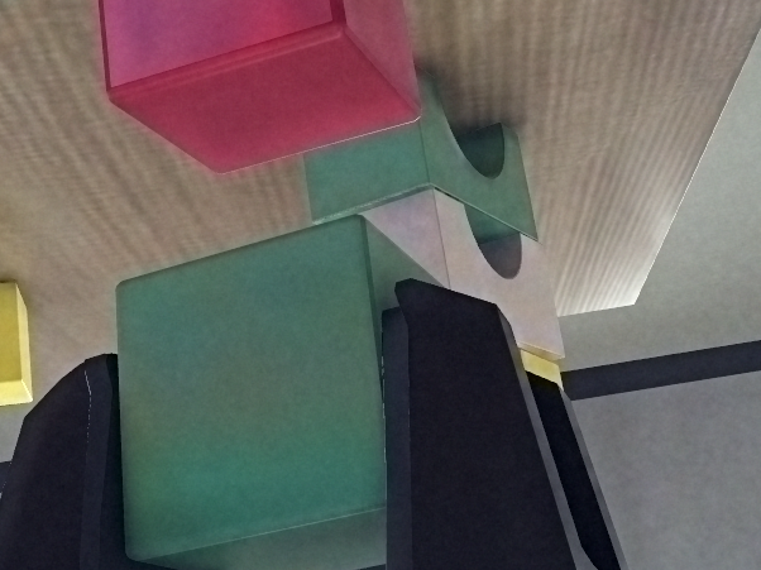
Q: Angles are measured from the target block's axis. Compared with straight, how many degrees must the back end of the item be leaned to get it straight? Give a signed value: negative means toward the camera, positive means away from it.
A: +5°
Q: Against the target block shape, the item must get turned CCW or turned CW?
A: CW
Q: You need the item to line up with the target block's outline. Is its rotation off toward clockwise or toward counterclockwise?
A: It's off toward counterclockwise.
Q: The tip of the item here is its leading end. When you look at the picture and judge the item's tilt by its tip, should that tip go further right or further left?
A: The tip should go further left.
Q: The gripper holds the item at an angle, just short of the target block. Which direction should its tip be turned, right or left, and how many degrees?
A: Left, 2 degrees
